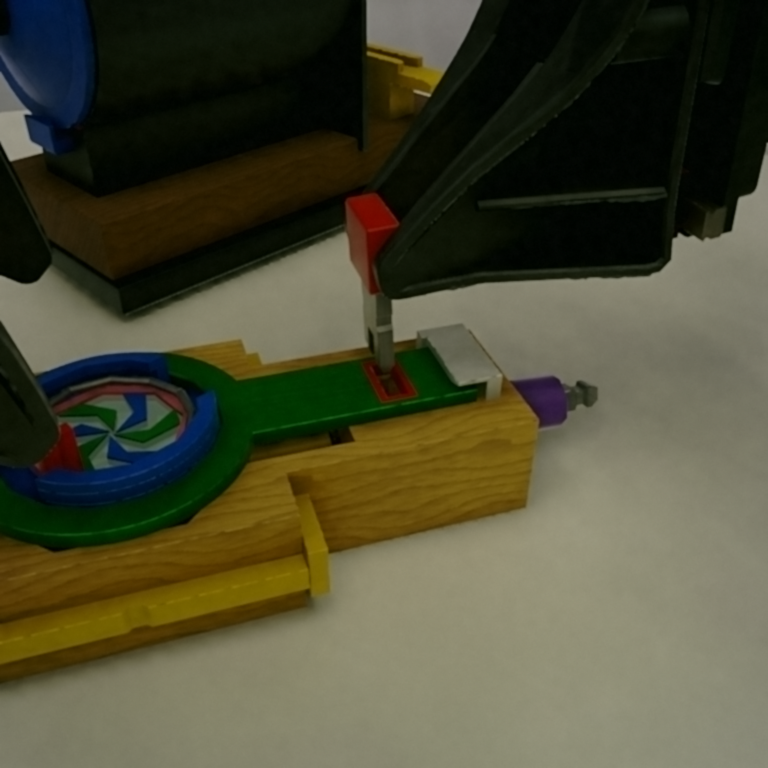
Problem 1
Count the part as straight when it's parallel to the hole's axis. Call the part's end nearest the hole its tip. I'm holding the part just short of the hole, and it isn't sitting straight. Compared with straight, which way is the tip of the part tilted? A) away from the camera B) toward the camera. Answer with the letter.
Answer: A
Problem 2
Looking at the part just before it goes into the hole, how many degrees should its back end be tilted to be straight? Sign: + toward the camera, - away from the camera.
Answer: -2°
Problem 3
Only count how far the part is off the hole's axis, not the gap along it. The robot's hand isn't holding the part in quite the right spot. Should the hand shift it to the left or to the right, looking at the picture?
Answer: It should shift it to the right.
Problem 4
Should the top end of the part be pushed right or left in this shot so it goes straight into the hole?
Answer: Right.
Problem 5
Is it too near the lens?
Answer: No
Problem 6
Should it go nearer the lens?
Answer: Yes
